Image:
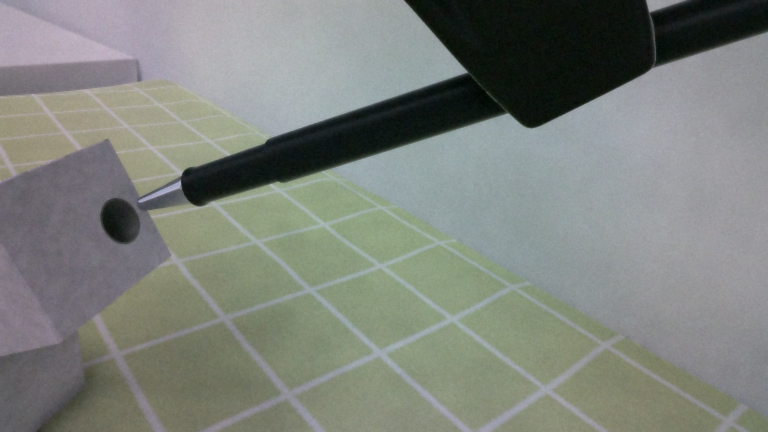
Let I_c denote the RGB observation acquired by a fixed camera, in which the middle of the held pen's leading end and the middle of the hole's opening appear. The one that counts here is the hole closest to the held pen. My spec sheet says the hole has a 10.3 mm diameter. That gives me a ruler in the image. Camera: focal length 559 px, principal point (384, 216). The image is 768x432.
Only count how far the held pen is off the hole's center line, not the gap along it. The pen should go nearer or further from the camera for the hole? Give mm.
Further, 4.0 mm.

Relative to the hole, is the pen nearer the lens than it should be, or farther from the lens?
Nearer

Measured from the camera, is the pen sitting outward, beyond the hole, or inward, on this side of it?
Inward

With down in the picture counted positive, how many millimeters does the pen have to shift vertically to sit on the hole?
2.2 mm
